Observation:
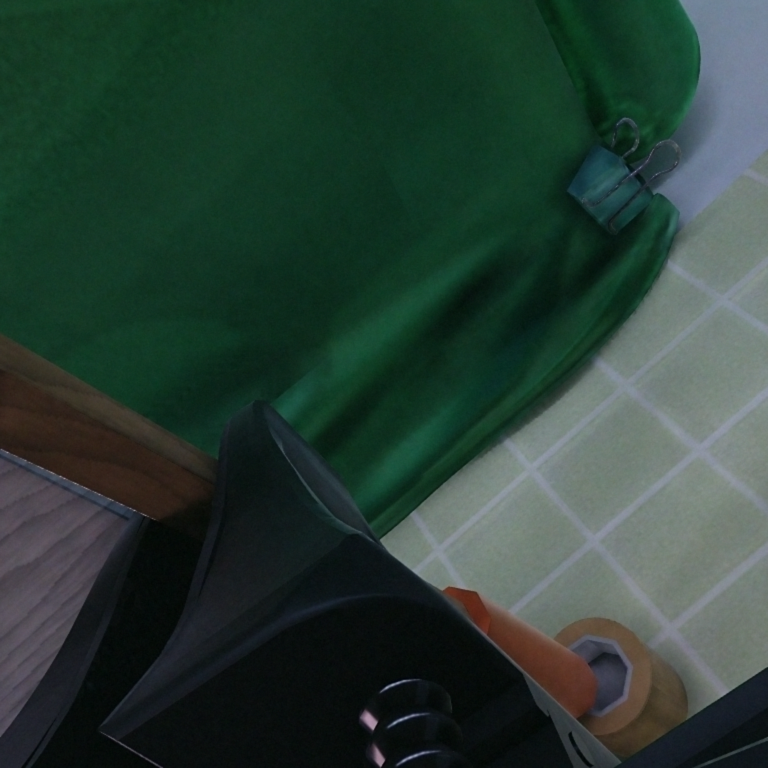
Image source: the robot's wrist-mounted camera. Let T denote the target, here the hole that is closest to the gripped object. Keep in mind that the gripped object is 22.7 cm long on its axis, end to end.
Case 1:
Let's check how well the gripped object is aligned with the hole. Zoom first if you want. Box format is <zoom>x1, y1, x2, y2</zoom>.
<zoom>440, 548, 660, 768</zoom>
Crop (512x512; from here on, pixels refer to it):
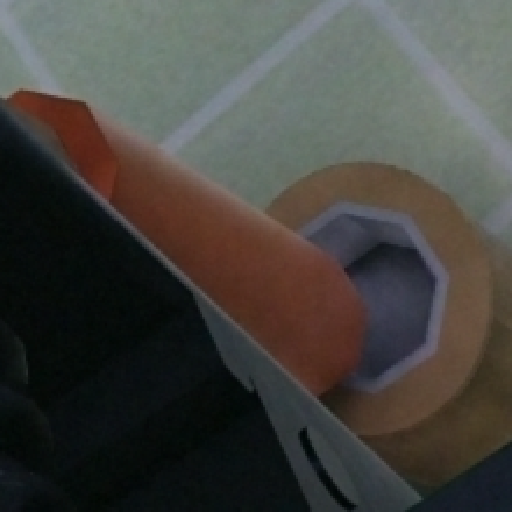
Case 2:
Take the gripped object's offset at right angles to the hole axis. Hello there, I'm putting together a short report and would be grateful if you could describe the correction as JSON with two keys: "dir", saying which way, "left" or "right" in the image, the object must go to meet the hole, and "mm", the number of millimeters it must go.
{"dir": "right", "mm": 6}
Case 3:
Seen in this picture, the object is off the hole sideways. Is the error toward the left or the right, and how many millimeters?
Toward the left, 6 mm
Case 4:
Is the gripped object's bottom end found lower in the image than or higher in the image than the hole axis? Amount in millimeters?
lower, 3 mm
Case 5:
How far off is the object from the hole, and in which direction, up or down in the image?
3 mm down
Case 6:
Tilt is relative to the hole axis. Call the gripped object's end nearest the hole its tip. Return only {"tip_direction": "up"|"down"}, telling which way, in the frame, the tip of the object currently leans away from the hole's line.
{"tip_direction": "up"}
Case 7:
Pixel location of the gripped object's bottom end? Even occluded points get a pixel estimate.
[297, 322]
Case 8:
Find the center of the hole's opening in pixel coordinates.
[357, 294]
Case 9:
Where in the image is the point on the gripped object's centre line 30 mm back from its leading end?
[206, 275]
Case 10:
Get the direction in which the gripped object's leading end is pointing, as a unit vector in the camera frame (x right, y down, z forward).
[0.49, 0.44, 0.75]
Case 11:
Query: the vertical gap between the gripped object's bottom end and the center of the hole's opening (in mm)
4 mm
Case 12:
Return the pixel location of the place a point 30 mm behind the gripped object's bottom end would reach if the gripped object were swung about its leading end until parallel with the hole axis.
[190, 257]
